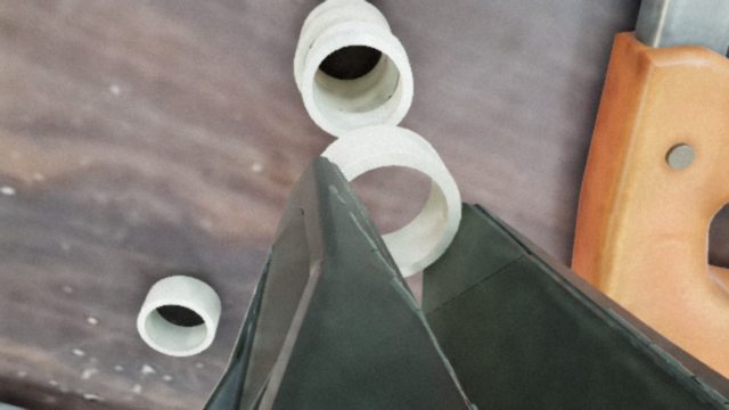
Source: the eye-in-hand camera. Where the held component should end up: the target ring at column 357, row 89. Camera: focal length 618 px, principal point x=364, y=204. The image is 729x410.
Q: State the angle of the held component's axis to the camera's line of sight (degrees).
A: 29
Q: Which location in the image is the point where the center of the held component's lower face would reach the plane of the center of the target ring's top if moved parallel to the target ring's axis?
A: x=371, y=118
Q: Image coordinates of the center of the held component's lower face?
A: x=377, y=188
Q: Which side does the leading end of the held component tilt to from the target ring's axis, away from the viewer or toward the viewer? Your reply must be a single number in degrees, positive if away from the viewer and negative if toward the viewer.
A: 1
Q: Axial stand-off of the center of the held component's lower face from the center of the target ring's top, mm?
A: 28.2 mm
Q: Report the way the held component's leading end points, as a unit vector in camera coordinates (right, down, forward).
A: [-0.15, -0.48, 0.86]
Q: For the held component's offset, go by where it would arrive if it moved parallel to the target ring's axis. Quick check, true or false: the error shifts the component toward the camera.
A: False
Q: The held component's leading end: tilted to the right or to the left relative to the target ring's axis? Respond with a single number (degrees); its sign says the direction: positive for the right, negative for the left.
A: -8
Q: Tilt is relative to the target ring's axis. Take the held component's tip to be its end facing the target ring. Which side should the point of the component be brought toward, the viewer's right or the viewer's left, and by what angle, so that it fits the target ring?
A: The viewer's right, 8°
